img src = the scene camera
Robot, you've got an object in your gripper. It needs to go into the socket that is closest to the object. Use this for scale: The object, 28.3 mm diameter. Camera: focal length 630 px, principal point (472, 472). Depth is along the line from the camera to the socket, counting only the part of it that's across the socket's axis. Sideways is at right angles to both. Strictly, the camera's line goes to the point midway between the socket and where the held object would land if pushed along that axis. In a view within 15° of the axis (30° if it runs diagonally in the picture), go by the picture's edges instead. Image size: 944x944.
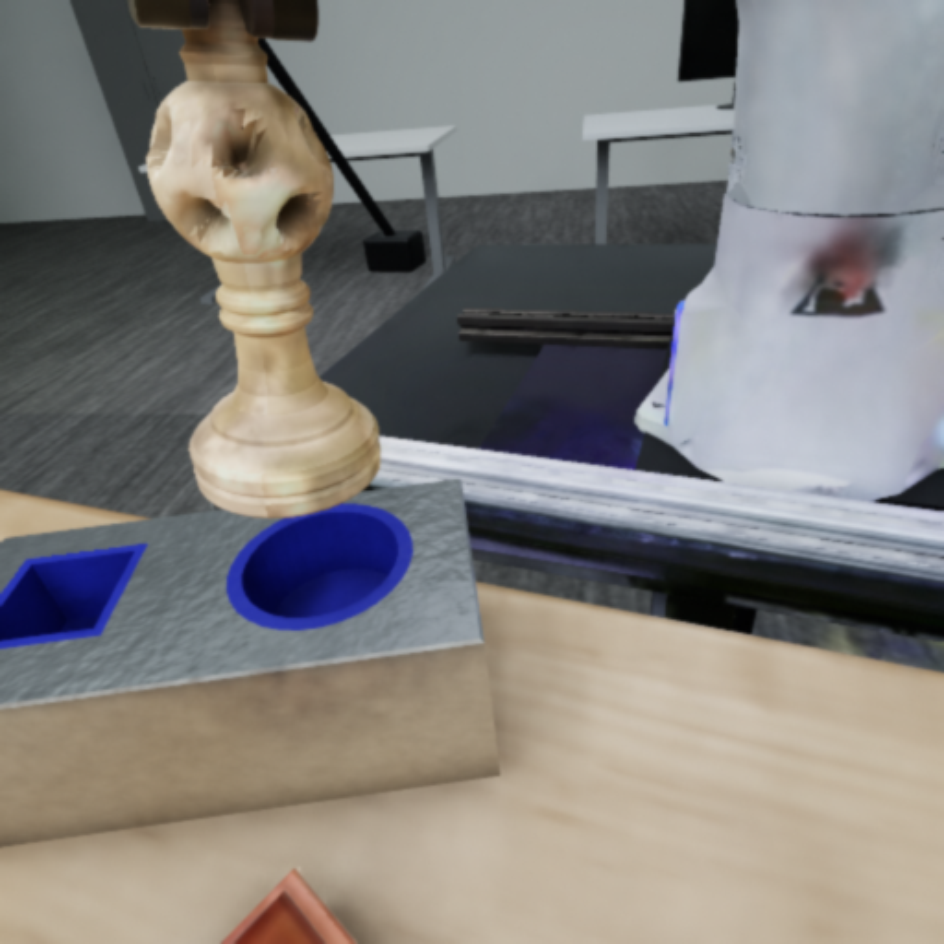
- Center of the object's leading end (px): (292, 468)
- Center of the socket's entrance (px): (321, 559)
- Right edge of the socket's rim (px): (395, 535)
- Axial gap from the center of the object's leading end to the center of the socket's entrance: 24 mm
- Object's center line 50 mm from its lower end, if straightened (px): (184, 112)
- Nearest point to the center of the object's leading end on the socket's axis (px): (288, 452)
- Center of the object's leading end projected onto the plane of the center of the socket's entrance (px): (325, 577)

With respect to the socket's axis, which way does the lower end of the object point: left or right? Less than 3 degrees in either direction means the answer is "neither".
Left

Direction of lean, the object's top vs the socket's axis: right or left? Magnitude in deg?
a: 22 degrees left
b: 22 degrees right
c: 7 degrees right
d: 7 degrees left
c

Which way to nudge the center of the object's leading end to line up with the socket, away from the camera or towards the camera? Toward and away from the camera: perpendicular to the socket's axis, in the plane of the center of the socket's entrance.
Away

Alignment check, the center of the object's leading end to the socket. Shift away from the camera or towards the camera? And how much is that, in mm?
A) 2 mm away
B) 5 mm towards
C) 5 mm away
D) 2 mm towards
C
